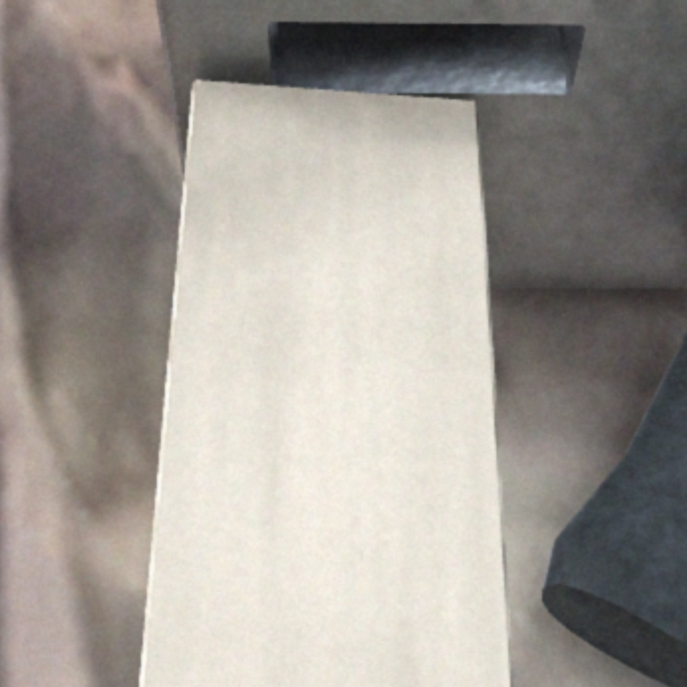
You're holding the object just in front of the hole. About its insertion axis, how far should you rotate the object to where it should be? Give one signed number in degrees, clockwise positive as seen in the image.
-5°

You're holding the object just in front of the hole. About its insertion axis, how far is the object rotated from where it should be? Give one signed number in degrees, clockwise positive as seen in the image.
+5°

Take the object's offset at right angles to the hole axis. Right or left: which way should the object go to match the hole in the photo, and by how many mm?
Right, 14.6 mm

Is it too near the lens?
No

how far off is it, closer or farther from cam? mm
farther, 8.9 mm
